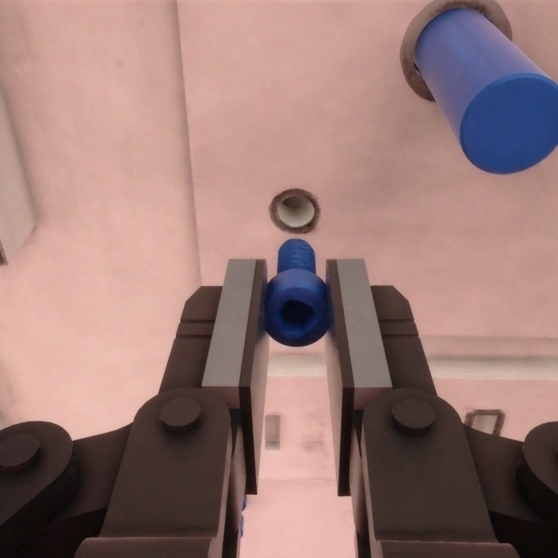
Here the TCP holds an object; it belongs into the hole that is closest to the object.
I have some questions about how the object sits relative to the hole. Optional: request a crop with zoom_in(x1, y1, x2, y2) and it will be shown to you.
zoom_in(140, 130, 370, 360)
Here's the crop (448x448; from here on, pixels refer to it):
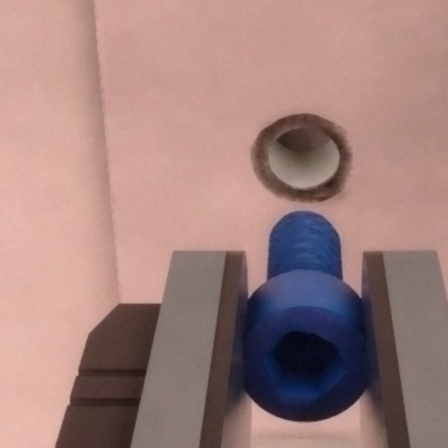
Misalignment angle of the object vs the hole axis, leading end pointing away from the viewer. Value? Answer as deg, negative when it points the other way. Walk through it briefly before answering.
Leading end at (304, 243)
20 mm back along its center line: (304, 325)
If it were straight, that would be at (305, 354)
The difference has a component of 26.6 px toward the viewer
At about 7.9 px/mm, that's 26.6 / 7.9 = 3.4 mm
Its back end leans asin(3.4 / 20) = 10° that way, so its leading end points away from the viewer
=> 10
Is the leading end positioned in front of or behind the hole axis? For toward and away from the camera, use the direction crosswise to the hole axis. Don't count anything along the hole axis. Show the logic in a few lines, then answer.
Leading end at (304, 243), hole at (303, 159)
Gap along the axis ≈ 15.7 mm
Pushed straight in, it lands at (303, 173)
Its miss has a component of 13.9 px away from the viewer
Scale that way ≈ 7.03 px/mm
Offset = 13.9 / 7.03 = 2.0 mm
=> behind
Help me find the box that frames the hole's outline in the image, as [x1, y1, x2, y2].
[268, 127, 338, 190]
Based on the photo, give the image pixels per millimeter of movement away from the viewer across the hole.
7.1
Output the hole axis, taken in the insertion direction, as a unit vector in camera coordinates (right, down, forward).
[0.02, -0.59, 0.81]
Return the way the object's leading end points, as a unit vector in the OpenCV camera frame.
[0.02, -0.44, 0.90]
